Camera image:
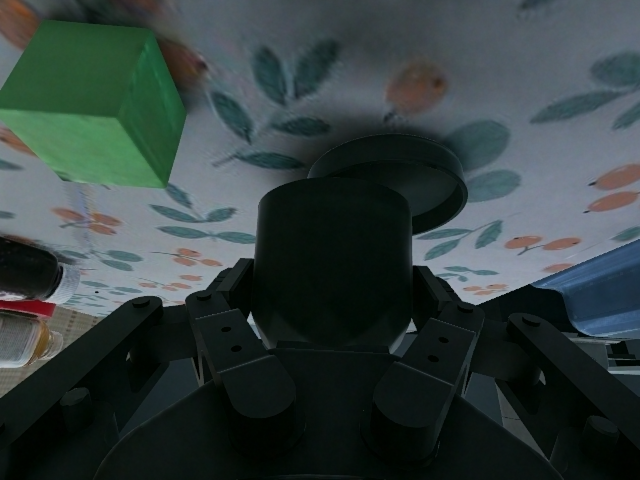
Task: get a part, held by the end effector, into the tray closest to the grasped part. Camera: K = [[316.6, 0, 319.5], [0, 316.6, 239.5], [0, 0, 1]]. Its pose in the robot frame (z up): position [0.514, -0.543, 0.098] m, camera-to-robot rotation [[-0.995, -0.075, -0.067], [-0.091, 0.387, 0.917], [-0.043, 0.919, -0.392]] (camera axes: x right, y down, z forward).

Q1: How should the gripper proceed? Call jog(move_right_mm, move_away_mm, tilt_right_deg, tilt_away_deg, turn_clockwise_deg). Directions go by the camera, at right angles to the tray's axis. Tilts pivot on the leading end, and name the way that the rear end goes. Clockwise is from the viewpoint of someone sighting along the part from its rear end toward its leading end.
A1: jog(25.2, 7.4, 0, -2, 0)
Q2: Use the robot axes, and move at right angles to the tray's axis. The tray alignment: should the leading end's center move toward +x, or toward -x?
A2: -x
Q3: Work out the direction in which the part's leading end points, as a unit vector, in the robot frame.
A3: [0.00, -0.03, -1.00]
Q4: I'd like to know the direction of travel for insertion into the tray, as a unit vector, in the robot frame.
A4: [0.00, 0.00, -1.00]
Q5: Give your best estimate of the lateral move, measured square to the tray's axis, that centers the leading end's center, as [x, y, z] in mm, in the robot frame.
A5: [-26.1, 2.1, 0.0]
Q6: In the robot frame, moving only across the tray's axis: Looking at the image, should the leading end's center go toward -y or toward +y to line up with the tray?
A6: +y
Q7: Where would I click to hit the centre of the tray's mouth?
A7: (382, 208)
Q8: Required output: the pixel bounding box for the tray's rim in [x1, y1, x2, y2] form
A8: [308, 163, 463, 238]
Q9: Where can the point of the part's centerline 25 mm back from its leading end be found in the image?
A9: (332, 264)
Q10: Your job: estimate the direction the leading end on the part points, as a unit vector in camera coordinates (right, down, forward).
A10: [0.05, -0.93, 0.36]
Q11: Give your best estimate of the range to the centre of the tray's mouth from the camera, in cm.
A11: 17.3 cm
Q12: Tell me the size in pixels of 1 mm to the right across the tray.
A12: 1.9
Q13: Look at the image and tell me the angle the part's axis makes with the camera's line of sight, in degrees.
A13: 64.6
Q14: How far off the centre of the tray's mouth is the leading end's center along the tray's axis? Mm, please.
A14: 9 mm
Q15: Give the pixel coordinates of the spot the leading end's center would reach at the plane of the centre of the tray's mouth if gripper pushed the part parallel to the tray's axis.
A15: (334, 202)
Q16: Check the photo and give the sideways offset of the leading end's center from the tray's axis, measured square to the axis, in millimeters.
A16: 26
